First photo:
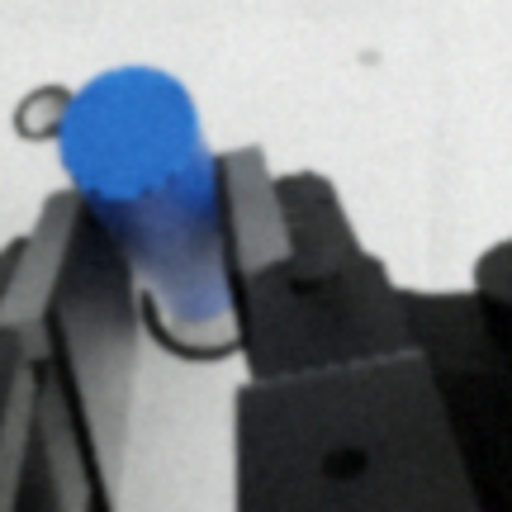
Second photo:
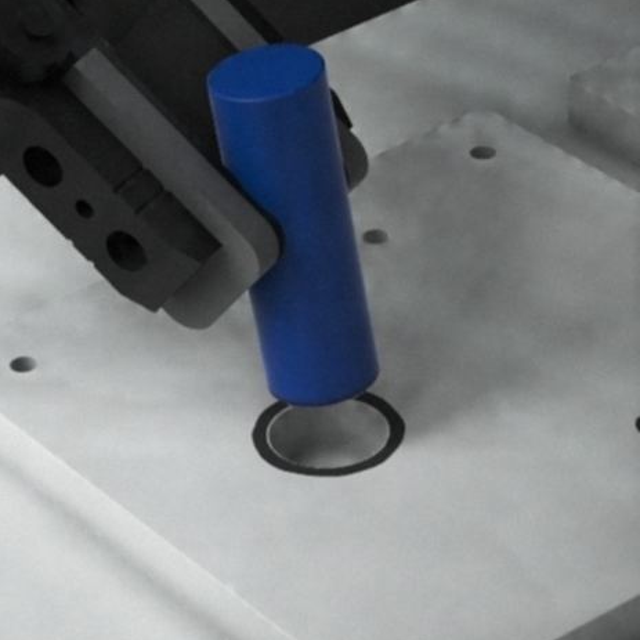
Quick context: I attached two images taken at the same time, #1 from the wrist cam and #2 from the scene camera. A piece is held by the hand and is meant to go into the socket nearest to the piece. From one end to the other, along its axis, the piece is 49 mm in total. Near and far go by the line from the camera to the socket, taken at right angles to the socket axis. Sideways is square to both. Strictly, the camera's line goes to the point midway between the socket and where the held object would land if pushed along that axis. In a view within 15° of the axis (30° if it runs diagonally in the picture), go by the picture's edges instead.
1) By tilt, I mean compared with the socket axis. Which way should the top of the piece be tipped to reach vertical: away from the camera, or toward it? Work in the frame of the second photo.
toward

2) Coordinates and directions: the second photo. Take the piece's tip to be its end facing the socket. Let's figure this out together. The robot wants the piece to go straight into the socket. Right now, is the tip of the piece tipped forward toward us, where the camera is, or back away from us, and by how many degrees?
Forward toward us, 2 degrees.

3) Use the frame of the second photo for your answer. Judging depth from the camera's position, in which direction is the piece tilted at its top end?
Away from the camera's position

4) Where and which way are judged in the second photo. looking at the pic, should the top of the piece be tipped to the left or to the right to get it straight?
right
